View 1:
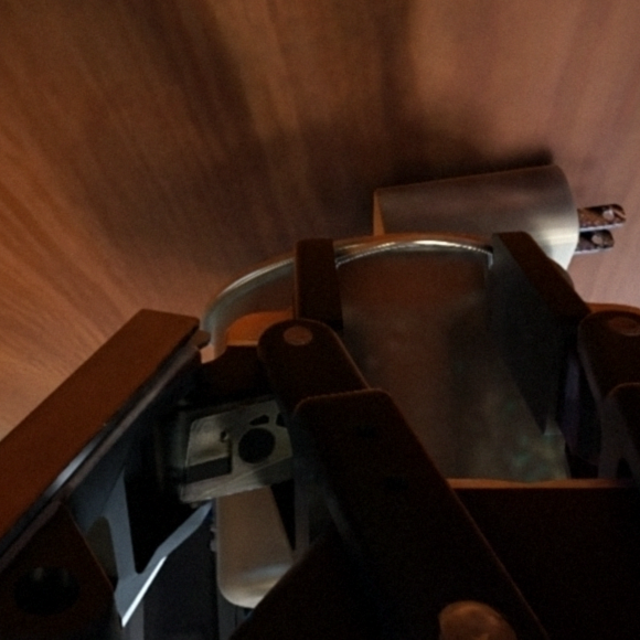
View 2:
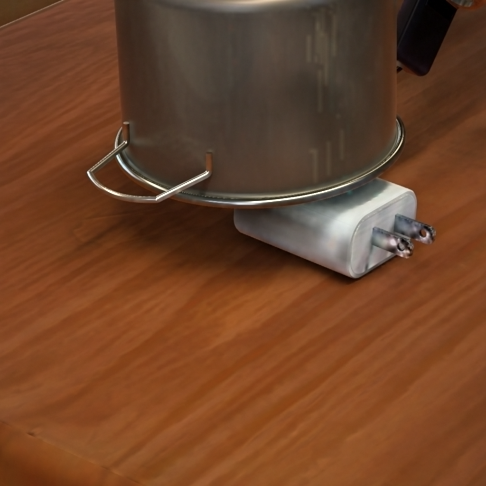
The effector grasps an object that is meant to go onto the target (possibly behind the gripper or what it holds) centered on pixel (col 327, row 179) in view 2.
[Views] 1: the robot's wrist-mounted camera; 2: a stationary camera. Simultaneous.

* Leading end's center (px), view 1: [381, 315]
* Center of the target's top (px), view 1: [477, 277]
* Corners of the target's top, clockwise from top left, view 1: [386, 262], [582, 237], [559, 291], [385, 312]
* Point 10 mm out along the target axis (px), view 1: [485, 311]
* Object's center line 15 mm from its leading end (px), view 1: [387, 369]
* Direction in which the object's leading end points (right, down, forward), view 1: [-0.02, -0.88, 0.48]
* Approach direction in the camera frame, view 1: [-0.06, -0.84, 0.53]
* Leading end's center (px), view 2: [259, 142]
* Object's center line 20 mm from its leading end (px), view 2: [258, 87]
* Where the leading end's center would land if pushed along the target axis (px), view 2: [259, 158]
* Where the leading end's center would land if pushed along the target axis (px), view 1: [377, 295]

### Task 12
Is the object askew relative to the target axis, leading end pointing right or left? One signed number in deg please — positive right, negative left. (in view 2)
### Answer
5

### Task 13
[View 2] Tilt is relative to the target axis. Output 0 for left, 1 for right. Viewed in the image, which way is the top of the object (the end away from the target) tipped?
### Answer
0

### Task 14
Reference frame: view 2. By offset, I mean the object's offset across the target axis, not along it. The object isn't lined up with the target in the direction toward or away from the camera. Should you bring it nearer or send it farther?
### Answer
Nearer

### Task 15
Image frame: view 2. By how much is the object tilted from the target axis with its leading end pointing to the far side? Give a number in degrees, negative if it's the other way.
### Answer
1

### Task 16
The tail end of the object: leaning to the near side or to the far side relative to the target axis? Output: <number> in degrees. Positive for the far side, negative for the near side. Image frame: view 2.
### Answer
-1
